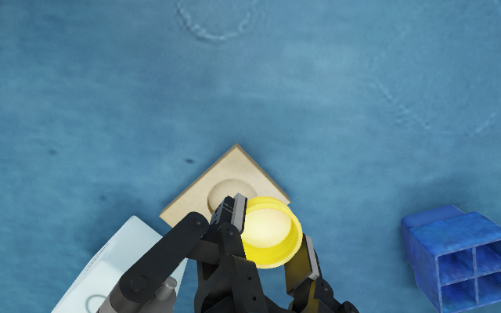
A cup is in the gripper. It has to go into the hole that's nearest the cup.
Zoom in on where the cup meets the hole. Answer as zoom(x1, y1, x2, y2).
zoom(170, 113, 370, 313)
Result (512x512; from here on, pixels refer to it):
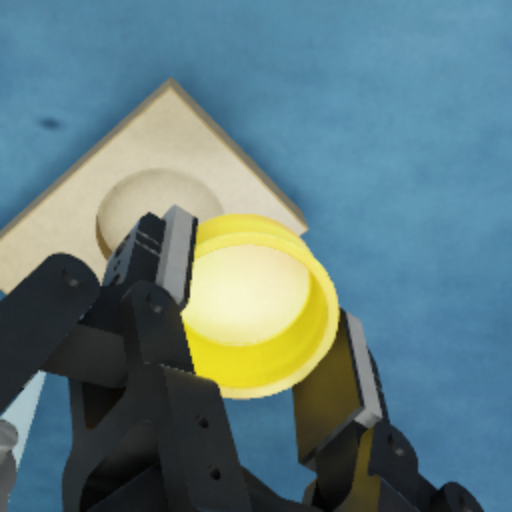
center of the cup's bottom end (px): (239, 281)
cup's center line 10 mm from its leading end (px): (242, 301)
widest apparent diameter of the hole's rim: 132 px
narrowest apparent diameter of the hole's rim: 119 px
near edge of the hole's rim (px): (159, 167)
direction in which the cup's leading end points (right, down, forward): [-0.02, -0.30, 0.95]
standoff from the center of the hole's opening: 63 mm
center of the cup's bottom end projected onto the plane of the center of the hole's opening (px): (229, 190)
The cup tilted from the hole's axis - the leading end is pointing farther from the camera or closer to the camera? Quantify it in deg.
0.4 deg closer
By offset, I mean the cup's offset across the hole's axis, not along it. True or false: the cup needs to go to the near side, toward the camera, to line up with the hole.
False
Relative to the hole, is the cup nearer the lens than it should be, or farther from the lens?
Nearer
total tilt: 0.6 deg
